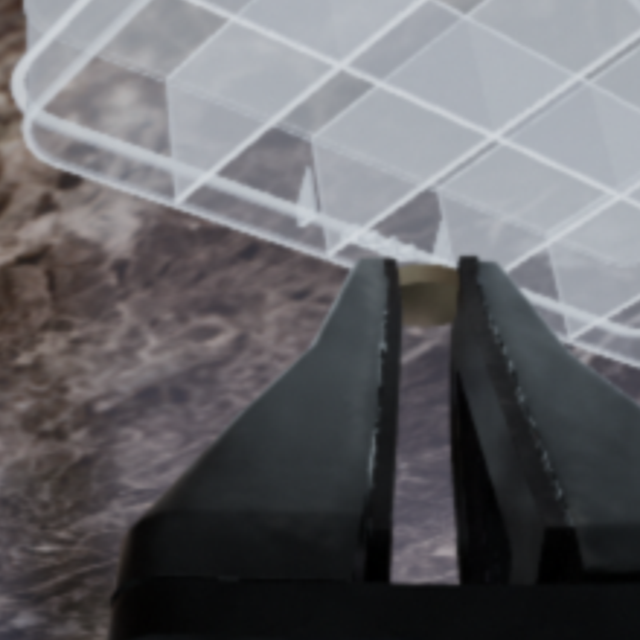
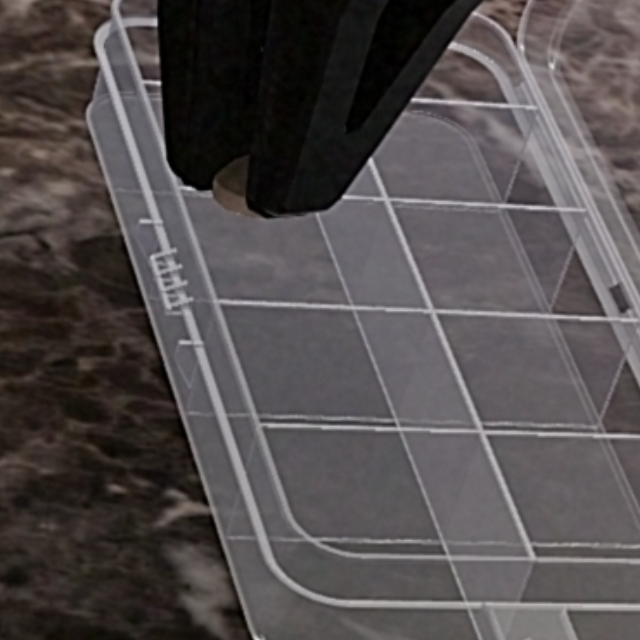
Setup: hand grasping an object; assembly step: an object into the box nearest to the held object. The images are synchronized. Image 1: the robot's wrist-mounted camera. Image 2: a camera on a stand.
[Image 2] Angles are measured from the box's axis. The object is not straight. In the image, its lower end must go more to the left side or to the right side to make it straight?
left
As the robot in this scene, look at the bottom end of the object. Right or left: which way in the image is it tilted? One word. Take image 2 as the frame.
right
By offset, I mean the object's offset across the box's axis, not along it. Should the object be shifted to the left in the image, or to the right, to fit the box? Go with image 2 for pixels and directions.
It should be shifted to the right.
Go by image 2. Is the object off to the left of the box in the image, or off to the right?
It's off to the left.
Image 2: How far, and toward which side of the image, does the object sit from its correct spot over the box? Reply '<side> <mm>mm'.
left 8.1mm
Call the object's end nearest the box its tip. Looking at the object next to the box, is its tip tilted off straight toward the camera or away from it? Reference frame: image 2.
Its tip is tilted off toward the camera.
